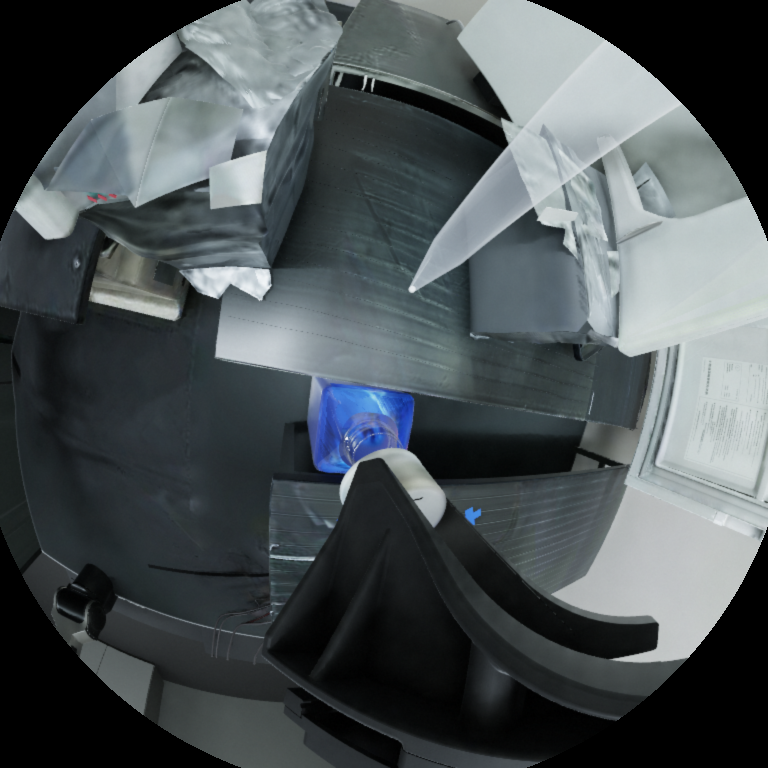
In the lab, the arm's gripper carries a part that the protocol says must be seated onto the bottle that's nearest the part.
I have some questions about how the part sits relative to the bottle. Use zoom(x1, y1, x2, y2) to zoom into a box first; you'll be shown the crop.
zoom(250, 400, 440, 590)
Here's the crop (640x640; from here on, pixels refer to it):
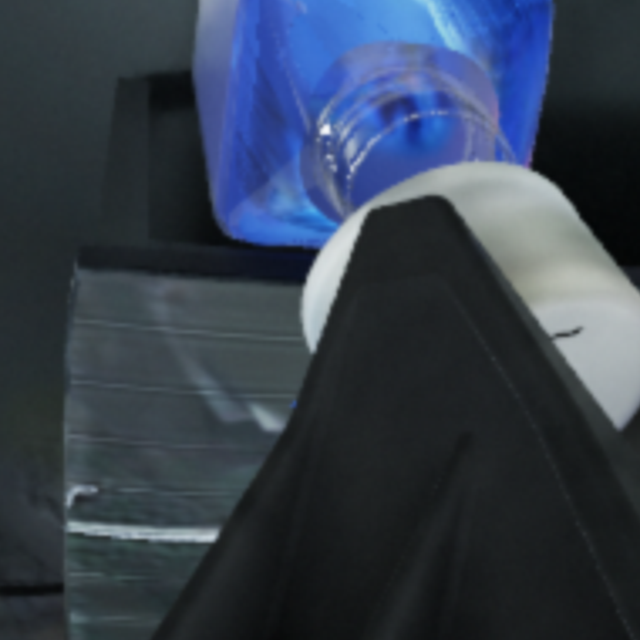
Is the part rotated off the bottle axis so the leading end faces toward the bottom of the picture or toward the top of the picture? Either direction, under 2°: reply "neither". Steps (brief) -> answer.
Leading end at (444,283)
10 mm back along its center line: (474,330)
If it were straight, that would be at (467,318)
The difference has a component of 14.8 px toward the bottom of the picture
At about 6.53 px/mm, that's 14.8 / 6.53 = 2.3 mm
Its rear end leans asin(2.3 / 10) = 13° that way, so its leading end points toward the top of the picture
So: Up
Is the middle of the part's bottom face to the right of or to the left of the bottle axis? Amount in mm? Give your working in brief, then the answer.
Leading end at (444,283), bottle at (434,192)
Gap along the axis ≈ 44.8 mm
Pushed straight on, it lands at (372,169)
Its miss has a component of 62.1 px to the left
Scale that way ≈ 5.37 px/mm
Offset = 62.1 / 5.37 = 11.6 mm
So: Left, 11.6 mm
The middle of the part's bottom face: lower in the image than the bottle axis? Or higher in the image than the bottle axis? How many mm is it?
Higher, 5.8 mm
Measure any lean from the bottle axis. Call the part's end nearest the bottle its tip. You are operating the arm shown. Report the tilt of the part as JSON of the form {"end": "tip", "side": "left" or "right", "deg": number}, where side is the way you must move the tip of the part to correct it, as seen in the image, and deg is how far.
{"end": "tip", "side": "right", "deg": 6}
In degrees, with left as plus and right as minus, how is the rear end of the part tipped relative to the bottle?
-6°
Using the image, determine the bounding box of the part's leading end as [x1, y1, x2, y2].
[301, 159, 575, 387]
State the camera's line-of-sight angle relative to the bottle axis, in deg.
28°
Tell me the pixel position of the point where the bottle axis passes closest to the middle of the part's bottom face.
(522,306)
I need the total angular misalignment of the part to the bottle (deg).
14°
